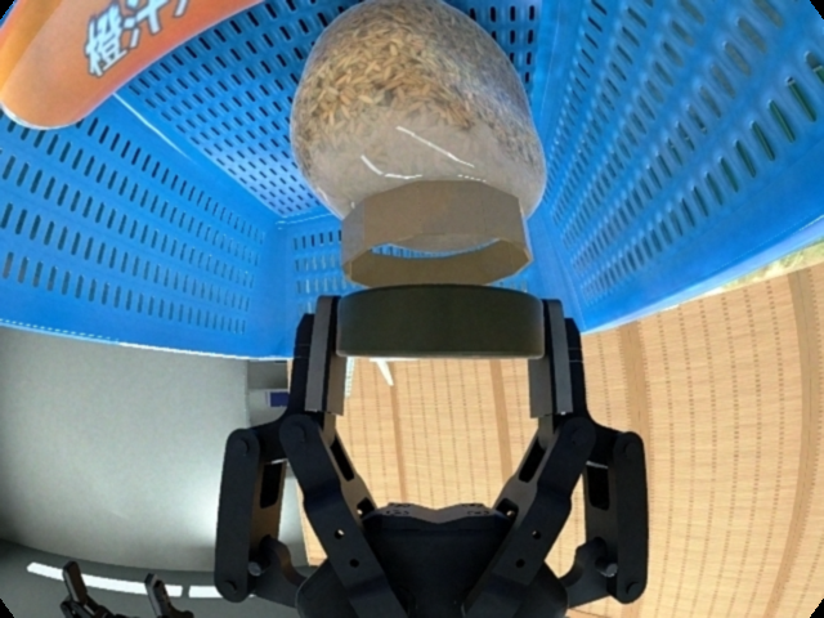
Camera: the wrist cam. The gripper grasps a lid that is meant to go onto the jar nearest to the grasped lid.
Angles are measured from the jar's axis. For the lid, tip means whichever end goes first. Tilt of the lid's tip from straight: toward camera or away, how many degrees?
Toward, 2°
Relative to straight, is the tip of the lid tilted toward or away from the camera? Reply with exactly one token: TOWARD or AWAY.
TOWARD
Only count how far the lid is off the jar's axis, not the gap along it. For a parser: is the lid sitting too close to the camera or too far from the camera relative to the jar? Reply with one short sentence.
It is too far from the camera.
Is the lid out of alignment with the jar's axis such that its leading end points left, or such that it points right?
right
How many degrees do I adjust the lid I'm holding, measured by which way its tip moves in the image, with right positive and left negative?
-5°
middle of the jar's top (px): [438, 270]
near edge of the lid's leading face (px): [438, 281]
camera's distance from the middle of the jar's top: 10.7 cm
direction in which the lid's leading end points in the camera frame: [0.02, -0.99, 0.15]
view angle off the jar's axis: 73°
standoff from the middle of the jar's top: 9 mm
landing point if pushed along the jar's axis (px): [438, 277]
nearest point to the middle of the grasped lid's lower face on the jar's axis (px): [440, 299]
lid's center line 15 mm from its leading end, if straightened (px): [444, 350]
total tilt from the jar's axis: 5°
